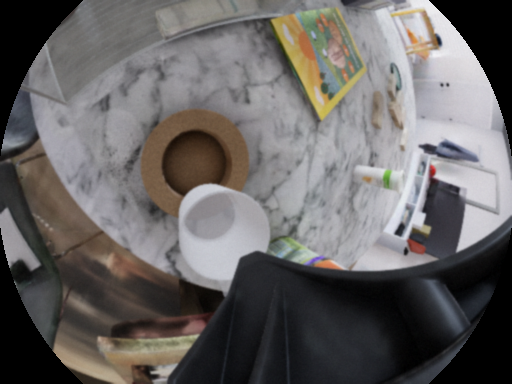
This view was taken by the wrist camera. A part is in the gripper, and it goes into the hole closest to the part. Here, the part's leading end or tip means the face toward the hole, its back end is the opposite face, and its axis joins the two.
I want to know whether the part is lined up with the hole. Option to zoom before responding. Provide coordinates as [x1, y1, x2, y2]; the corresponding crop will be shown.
[60, 60, 310, 310]
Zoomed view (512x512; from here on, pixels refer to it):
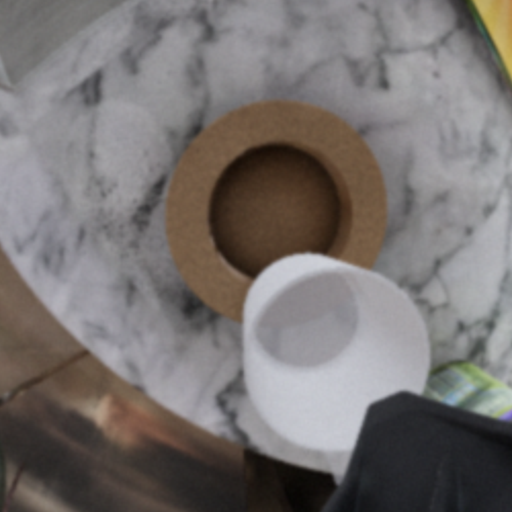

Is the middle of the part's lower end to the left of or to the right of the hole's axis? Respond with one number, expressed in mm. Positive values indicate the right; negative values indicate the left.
5.0

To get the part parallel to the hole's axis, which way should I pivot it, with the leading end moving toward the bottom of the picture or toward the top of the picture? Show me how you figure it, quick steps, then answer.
Leading end at [306, 316]
30 mm back along its center line: [324, 343]
If it were straight, that would be at [335, 352]
The difference has a component of 10.9 px toward the top of the picture
At about 3.22 px/mm, that's 10.9 / 3.22 = 3.4 mm
Its back end leans asin(3.4 / 30) = 7° that way, so its leading end points toward the bottom of the picture
Answer: Up

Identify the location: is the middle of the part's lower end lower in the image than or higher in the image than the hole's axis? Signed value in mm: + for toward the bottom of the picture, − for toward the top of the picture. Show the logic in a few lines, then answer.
Leading end at [306, 316], hole at [282, 216]
Gap along the axis ≈ 3.3 mm
Pushed straight in, it lands at [304, 313]
Its miss has a component of 99.2 px toward the bottom of the picture
Scale that way ≈ 2.84 px/mm
Offset = 99.2 / 2.84 = 34.9 mm
Answer: 34.9

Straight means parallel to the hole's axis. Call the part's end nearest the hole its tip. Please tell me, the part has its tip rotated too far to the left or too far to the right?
Too far to the right.

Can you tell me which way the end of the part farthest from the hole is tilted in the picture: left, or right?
Left
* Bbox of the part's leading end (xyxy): [244, 254, 365, 373]
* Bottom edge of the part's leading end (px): [313, 373]
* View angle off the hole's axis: 12°
